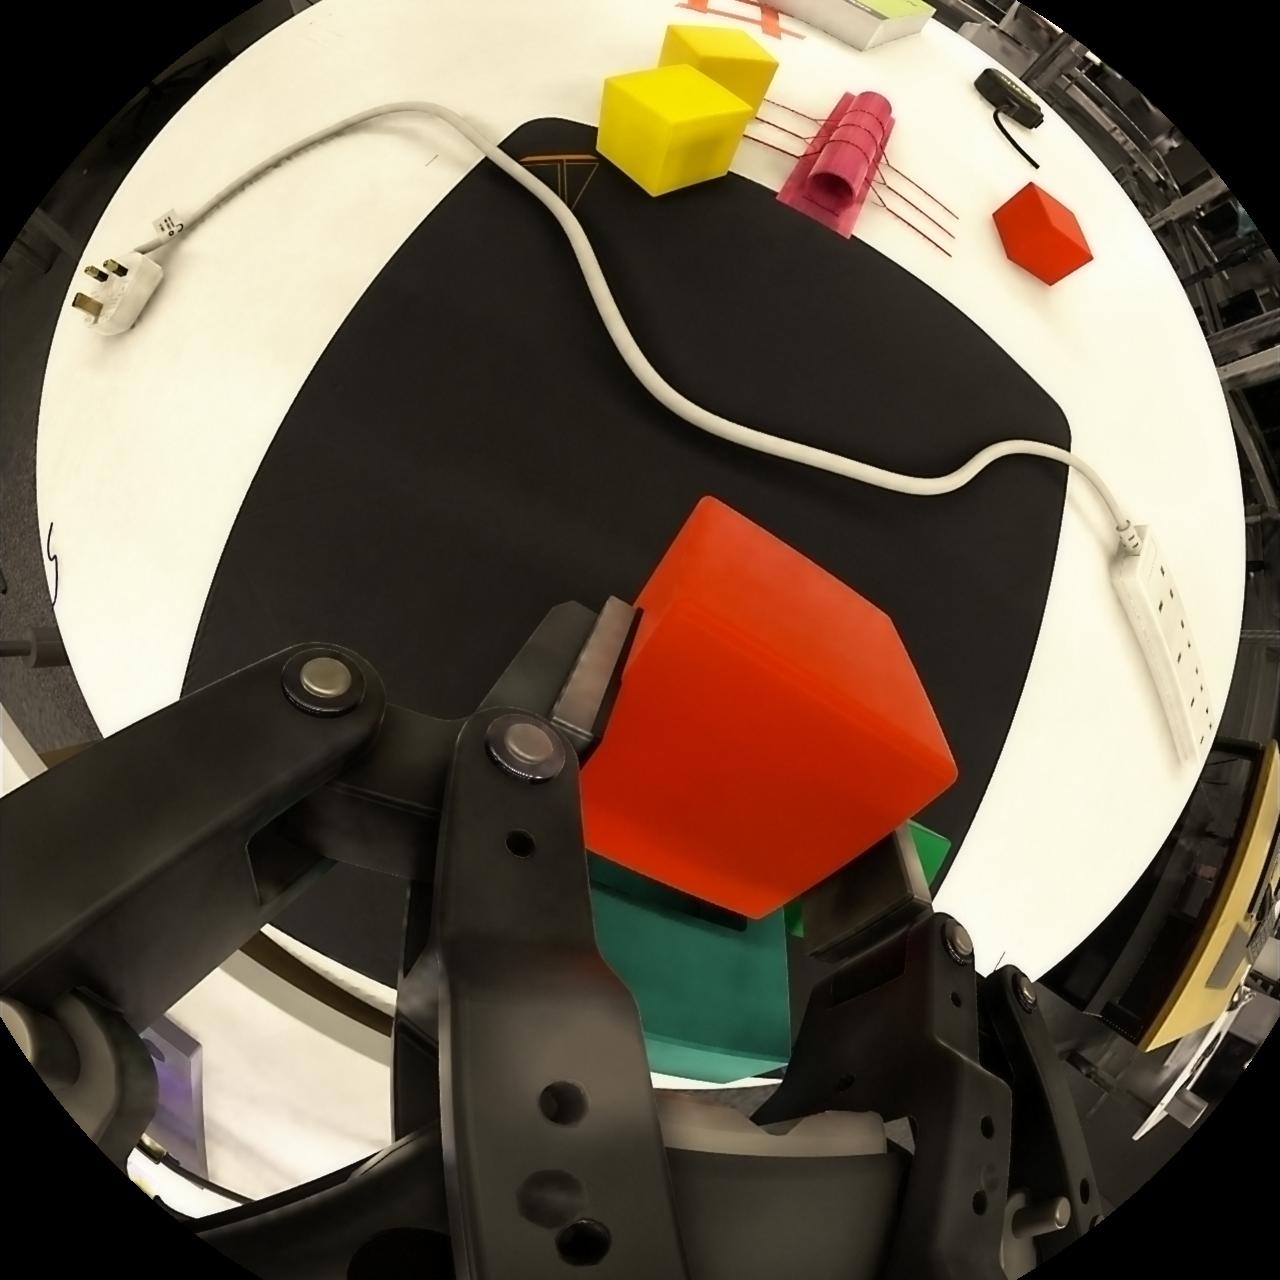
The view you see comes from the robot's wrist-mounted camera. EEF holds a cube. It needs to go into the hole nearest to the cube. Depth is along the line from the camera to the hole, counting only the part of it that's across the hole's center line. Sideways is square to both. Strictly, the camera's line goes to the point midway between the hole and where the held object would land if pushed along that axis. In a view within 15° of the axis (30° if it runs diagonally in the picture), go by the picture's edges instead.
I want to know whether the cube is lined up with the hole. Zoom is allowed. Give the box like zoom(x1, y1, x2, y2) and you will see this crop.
zoom(430, 510, 970, 1050)
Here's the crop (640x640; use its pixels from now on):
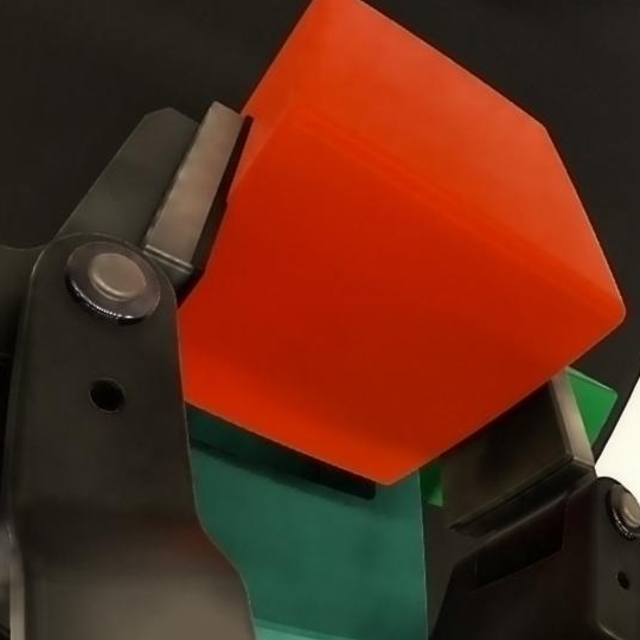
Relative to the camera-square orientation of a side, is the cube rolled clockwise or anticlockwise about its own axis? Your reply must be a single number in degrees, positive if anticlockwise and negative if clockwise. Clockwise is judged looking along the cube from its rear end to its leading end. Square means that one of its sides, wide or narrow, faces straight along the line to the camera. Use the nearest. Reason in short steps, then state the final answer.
Across its leading end, its midline runs from (160, 260) to (391, 378)
Square to the camera, that would run from (185, 232) to (382, 415)
So it's rolled about 23° anticlockwise
Answer: 23
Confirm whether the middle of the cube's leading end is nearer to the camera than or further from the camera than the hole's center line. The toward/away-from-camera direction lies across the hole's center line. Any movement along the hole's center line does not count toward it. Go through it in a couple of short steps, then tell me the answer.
Leading end at (282, 325), hole at (271, 358)
Gap along the axis ≈ 13.6 mm
Pushed straight in, it lands at (247, 366)
Its miss has a component of 21.9 px nearer to the camera
Scale that way ≈ 3.45 px/mm
Offset = 21.9 / 3.45 = 6.3 mm
Answer: Nearer
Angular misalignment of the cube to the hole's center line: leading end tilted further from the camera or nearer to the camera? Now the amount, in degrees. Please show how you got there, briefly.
If it were straight, the cube would be seen about 51° from end-on
It's seen about 48° from end-on
Its rear end leans 51 - 48 = 3° nearer to the camera, so its leading end points further from the camera
Answer: 3° further
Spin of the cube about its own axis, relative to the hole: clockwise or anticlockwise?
Clockwise
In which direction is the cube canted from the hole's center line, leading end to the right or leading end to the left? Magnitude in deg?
3° left
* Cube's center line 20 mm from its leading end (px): (346, 257)
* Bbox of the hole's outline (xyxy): [122, 230, 376, 502]
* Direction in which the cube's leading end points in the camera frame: [-0.48, 0.71, 0.52]
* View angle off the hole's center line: 48°
